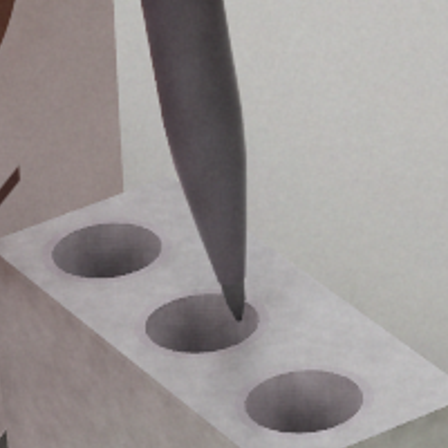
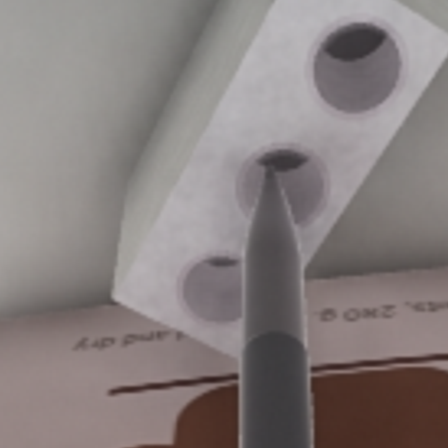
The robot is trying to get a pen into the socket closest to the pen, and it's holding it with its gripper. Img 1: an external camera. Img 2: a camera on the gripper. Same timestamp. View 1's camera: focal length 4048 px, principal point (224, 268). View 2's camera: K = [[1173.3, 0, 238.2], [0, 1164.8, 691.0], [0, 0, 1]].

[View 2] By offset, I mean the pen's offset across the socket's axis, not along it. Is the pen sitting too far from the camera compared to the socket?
No

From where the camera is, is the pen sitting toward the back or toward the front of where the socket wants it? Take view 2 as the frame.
front

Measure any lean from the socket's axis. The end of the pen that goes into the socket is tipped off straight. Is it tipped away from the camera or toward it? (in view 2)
toward

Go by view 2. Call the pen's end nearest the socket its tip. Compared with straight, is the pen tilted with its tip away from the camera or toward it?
It's tilted with its tip toward the camera.

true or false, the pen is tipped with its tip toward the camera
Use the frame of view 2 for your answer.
true

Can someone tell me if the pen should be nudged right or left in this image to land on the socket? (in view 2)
It should be nudged right.

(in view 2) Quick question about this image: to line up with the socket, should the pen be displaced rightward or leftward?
It should be displaced rightward.

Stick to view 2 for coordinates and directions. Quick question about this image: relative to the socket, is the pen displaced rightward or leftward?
It's displaced leftward.
